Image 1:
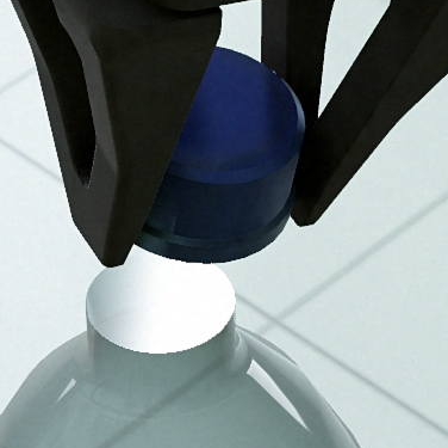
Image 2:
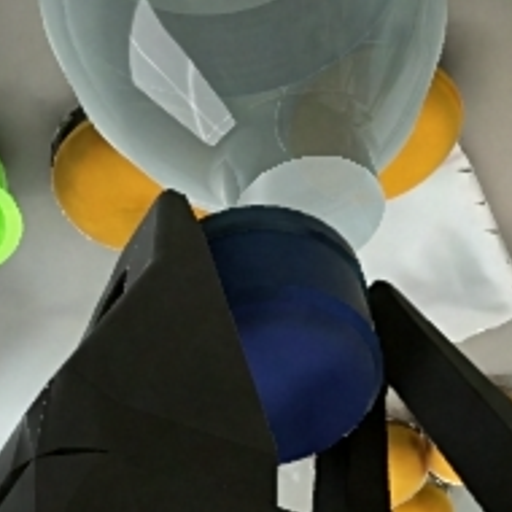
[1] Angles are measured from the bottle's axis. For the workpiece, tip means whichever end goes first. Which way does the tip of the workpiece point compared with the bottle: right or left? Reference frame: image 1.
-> Left
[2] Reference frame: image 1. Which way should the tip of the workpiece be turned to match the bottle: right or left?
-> Right
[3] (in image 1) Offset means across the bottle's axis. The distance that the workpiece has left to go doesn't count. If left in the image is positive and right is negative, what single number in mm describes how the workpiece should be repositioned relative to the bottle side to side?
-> +6.0 mm
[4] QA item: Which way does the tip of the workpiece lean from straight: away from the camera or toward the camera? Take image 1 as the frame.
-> The tip leans 4.1° away from the camera.
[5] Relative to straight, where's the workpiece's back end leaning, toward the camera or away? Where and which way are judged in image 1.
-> It's leaning toward the camera.
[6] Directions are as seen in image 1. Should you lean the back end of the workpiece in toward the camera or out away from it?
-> away
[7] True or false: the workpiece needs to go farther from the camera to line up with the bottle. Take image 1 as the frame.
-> False
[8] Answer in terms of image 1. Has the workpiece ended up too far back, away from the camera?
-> Yes
